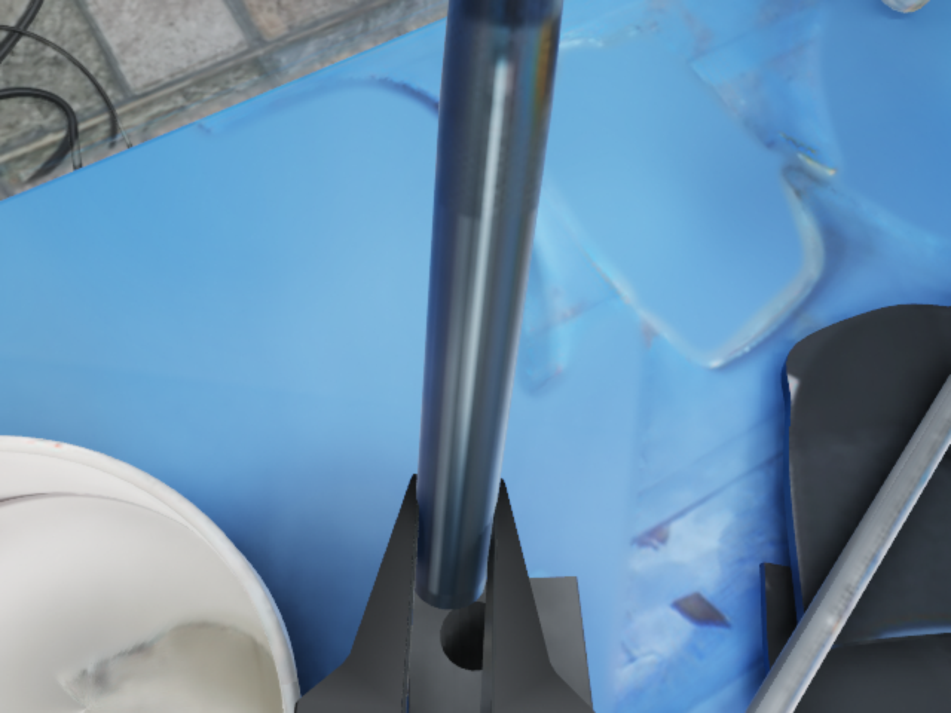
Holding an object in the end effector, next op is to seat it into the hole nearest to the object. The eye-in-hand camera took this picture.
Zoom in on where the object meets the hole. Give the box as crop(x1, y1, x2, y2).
crop(290, 303, 700, 713)
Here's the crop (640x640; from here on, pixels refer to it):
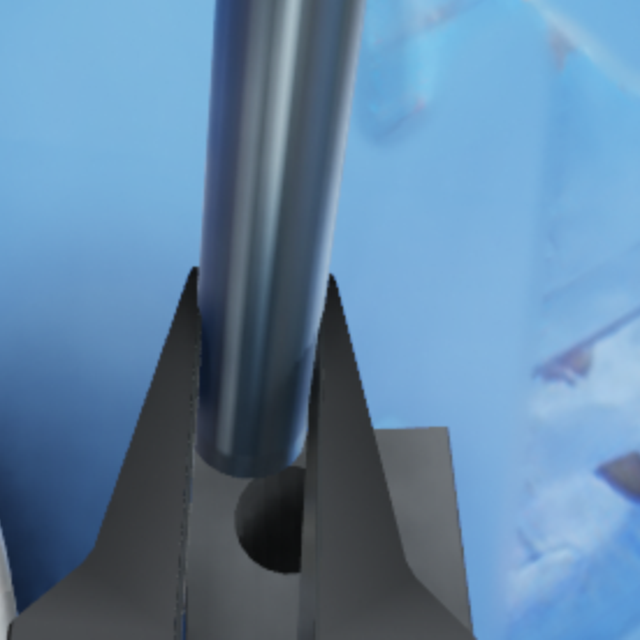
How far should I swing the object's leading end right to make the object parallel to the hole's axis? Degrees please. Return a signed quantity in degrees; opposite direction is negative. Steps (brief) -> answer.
Leading end at (247, 428)
30 mm back along its center line: (269, 211)
If it were straight, that would be at (238, 270)
The difference has a component of 32.5 px right
At about 11.94 px/mm, that's 32.5 / 11.94 = 2.7 mm
Its tail end leans asin(2.7 / 30) = 5° that way, so its leading end points left
Final answer: 5
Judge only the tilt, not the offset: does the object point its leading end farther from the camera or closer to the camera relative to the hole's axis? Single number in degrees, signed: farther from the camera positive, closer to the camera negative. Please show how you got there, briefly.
Leading end at (247, 428)
30 mm back along its center line: (269, 211)
If it were straight, that would be at (238, 270)
The difference has a component of 62.5 px farther from the camera
At about 10.1 px/mm, that's 62.5 / 10.1 = 6.2 mm
Its tail end leans asin(6.2 / 30) = 12° that way, so its leading end points closer to the camera
Final answer: -12
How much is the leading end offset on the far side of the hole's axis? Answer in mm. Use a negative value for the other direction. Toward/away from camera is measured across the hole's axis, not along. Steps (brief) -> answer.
Leading end at (247, 428), hole at (289, 518)
Gap along the axis ≈ 27.7 mm
Pushed straight in, it lands at (254, 532)
Its miss has a component of 12.4 px closer to the camera
Scale that way ≈ 8.46 px/mm
Offset = 12.4 / 8.46 = 1.5 mm
Final answer: -1.5
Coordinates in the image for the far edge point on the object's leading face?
(246, 382)
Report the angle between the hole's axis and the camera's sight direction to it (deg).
21
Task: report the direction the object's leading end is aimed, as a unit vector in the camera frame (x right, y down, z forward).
[-0.08, 0.78, 0.62]
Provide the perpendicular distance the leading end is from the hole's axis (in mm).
4.4
